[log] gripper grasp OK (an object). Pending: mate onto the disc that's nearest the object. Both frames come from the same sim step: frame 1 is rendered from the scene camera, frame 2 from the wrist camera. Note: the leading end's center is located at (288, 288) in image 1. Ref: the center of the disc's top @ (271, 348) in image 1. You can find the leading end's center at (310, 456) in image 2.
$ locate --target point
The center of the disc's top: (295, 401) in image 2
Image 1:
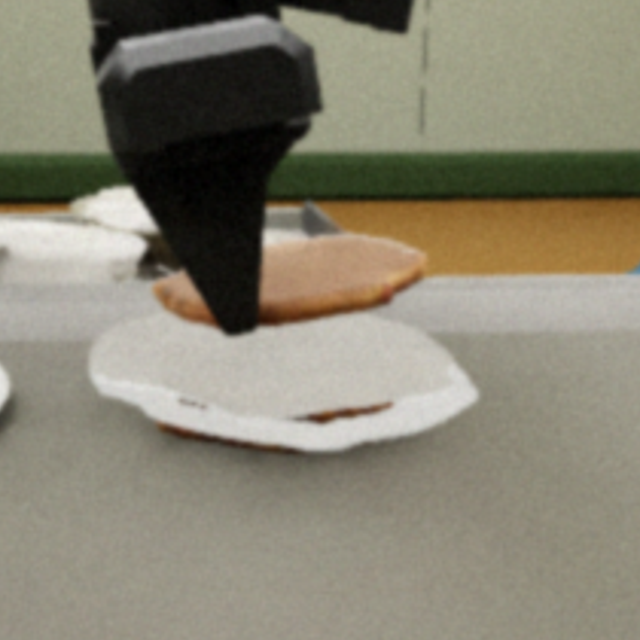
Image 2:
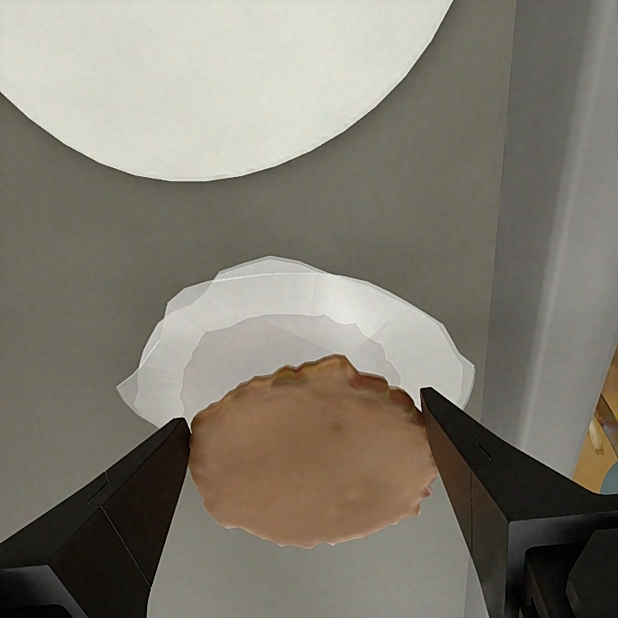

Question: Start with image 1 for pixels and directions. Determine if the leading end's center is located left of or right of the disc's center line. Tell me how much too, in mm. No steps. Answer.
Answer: 5.4 mm right
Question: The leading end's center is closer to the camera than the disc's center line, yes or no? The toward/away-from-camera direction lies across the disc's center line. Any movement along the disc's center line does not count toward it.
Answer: no
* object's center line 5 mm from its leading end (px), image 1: (286, 275)
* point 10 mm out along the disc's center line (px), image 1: (272, 322)
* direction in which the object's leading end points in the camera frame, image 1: [0.16, 0.96, 0.23]
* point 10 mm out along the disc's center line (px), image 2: (295, 423)
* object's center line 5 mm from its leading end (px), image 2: (310, 467)
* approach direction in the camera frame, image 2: [0.00, -0.68, 0.73]
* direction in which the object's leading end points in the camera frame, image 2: [0.01, -0.55, 0.84]
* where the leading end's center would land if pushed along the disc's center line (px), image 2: (310, 409)
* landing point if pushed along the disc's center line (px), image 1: (286, 344)
